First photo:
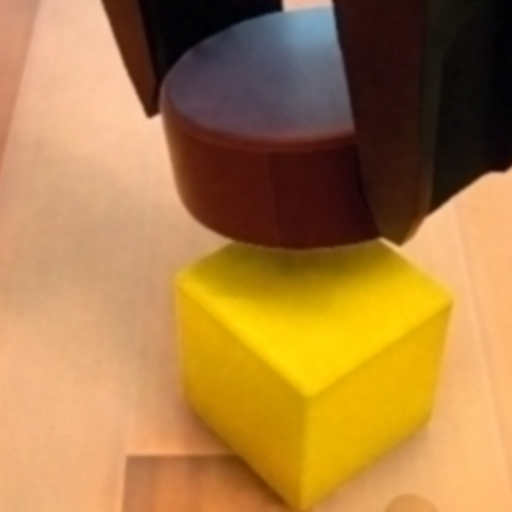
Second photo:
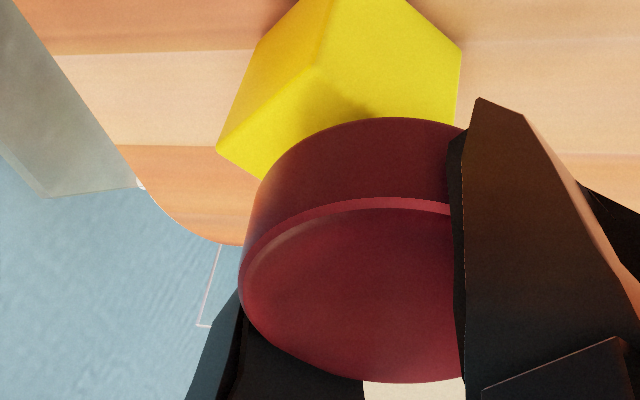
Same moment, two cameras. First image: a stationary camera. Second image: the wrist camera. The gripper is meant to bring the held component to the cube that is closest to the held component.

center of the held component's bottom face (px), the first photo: (322, 171)
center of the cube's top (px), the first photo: (312, 283)
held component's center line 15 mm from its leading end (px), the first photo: (311, 76)
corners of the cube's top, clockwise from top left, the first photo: (170, 273), (318, 190), (458, 293), (305, 394)
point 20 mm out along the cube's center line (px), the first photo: (318, 174)
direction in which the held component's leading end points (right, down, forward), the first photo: [0.14, 0.77, 0.62]
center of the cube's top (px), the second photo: (325, 161)
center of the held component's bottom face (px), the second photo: (391, 221)
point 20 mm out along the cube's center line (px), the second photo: (298, 264)
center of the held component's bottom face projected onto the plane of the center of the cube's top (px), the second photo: (400, 168)
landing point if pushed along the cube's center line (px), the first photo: (318, 225)

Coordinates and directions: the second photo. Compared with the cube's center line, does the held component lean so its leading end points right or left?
left

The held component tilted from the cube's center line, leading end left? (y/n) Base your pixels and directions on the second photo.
yes

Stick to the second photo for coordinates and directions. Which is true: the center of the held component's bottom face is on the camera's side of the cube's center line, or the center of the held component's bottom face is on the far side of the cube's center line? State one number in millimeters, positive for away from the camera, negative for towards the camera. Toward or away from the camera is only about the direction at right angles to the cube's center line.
-2.2

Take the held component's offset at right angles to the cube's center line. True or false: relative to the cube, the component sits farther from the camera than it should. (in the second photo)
False

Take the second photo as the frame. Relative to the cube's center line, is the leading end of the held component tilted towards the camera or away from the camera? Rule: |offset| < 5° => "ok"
away

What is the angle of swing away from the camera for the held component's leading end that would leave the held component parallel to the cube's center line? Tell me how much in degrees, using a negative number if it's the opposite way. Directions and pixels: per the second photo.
-10
